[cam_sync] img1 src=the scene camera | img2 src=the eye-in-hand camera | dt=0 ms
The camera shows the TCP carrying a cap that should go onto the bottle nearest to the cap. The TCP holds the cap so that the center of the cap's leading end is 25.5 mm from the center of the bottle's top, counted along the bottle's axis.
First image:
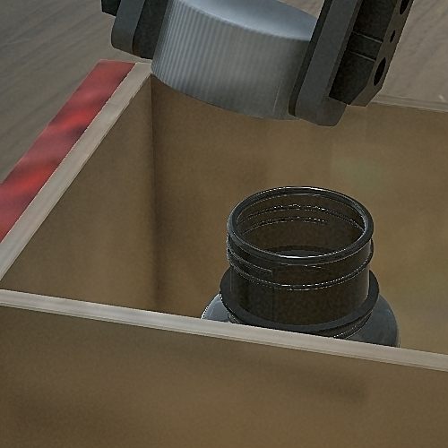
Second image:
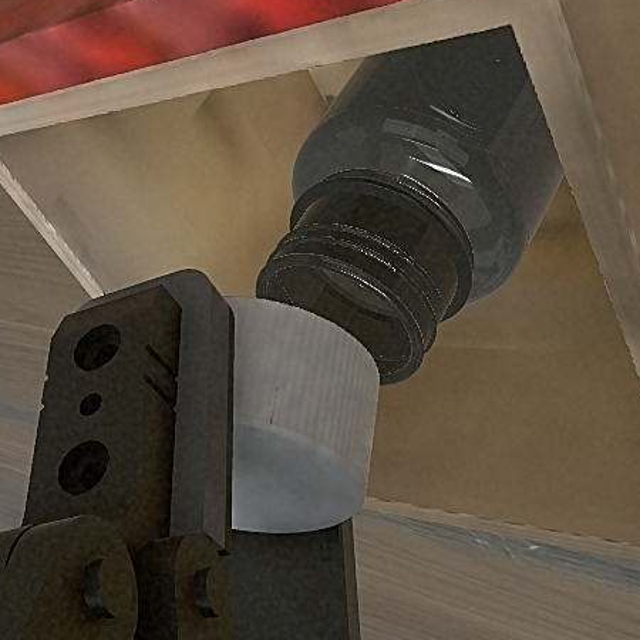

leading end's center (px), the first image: [232, 89]
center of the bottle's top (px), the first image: [300, 220]
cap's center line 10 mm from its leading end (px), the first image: [244, 46]
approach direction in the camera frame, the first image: [-0.06, 0.84, 0.54]
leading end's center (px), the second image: [254, 368]
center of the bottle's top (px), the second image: [334, 327]
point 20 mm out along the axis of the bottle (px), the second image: [281, 413]
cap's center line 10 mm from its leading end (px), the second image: [242, 428]
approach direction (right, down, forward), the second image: [0.50, -0.75, 0.44]
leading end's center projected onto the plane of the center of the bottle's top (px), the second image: [331, 249]
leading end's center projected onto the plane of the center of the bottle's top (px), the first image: [233, 190]
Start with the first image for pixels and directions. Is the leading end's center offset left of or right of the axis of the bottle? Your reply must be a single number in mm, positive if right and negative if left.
-15.1
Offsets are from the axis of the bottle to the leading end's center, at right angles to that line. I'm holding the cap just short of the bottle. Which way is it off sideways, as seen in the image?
Left.
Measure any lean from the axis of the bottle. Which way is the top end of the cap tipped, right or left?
It's tipped right.
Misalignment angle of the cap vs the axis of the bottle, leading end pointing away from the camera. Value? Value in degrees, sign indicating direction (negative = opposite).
-12
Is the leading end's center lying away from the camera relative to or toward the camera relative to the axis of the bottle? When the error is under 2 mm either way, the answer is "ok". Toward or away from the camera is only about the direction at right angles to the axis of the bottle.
away
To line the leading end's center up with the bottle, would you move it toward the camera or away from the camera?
toward
